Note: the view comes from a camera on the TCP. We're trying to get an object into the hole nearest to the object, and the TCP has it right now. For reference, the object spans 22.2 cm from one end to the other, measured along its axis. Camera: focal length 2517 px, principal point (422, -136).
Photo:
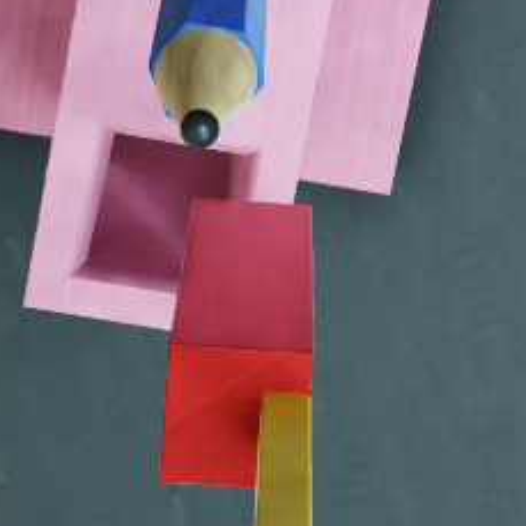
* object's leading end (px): (248, 258)
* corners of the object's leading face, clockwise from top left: (193, 196), (312, 204), (303, 319), (185, 311)
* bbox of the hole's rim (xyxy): [73, 124, 258, 299]
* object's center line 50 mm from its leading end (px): (238, 386)
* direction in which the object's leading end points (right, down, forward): [-0.05, -0.12, 0.99]
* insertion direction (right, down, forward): [-0.05, -0.21, 0.98]
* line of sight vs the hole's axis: 20°
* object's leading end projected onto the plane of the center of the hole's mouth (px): (252, 186)
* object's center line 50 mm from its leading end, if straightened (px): (240, 428)

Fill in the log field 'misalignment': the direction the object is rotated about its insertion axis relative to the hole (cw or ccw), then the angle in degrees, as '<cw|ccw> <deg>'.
ccw 6

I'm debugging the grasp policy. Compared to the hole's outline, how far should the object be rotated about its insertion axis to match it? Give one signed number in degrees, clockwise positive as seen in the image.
6°

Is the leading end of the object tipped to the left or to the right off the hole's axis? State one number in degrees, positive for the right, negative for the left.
+1

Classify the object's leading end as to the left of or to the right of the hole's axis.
right

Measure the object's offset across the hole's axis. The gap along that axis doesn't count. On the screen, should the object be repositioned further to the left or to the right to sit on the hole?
It should be repositioned further to the left.

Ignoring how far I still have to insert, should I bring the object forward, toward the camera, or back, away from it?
I should bring it back.

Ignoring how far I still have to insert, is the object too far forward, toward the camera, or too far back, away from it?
It's too far forward.

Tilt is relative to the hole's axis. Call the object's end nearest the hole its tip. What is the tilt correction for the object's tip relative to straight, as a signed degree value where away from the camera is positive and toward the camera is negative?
-5°

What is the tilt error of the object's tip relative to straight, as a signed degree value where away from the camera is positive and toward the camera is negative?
+5°
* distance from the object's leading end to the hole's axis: 12.5 mm
